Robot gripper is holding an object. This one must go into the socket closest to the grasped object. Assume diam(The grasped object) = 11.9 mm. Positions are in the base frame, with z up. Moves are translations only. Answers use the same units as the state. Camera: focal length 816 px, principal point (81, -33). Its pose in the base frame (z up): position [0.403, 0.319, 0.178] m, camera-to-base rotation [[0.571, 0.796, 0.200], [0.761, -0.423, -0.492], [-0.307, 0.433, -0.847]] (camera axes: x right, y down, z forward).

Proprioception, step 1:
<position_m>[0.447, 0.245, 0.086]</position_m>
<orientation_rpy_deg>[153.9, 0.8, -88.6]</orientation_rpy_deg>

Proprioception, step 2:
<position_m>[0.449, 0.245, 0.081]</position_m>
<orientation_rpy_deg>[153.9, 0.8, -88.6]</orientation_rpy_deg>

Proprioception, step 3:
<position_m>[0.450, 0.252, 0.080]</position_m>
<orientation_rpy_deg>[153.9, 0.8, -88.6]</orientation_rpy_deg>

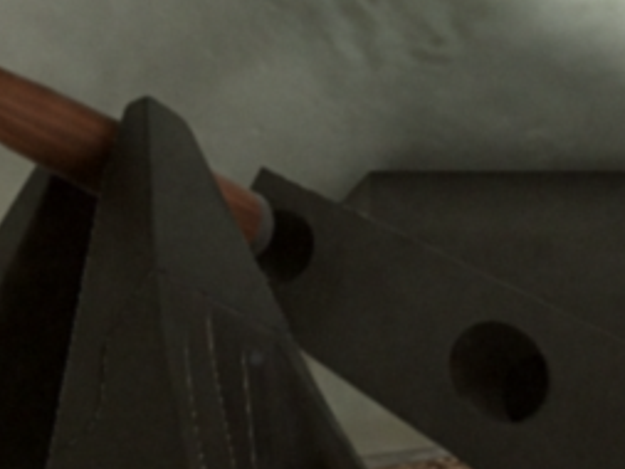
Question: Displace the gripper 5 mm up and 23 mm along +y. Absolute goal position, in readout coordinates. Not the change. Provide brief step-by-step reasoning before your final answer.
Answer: Now at [0.450, 0.252, 0.080]
Move by [0.000, 0.023, 0.005]
x: 0.450 + 0.000 = 0.450
y: 0.252 + 0.023 = 0.275
z: 0.080 + 0.005 = 0.085
Final answer: [0.450, 0.275, 0.085]
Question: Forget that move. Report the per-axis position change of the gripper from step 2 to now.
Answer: [0.001, 0.007, -0.001]
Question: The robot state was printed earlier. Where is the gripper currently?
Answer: [0.450, 0.252, 0.080]
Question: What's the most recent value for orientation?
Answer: [153.9, 0.8, -88.6]
